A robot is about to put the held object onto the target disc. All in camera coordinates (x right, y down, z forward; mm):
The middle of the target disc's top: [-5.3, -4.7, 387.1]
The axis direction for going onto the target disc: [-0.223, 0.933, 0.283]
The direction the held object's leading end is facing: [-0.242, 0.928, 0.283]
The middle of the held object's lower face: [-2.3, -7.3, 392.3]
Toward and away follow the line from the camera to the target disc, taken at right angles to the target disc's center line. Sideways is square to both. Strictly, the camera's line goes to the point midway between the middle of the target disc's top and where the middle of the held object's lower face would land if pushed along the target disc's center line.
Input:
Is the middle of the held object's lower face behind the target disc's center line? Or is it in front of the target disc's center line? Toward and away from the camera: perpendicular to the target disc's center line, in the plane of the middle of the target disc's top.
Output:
Behind

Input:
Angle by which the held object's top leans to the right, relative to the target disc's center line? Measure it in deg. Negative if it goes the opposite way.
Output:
1

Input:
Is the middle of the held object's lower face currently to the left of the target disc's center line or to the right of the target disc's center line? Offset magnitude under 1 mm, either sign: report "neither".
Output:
Right
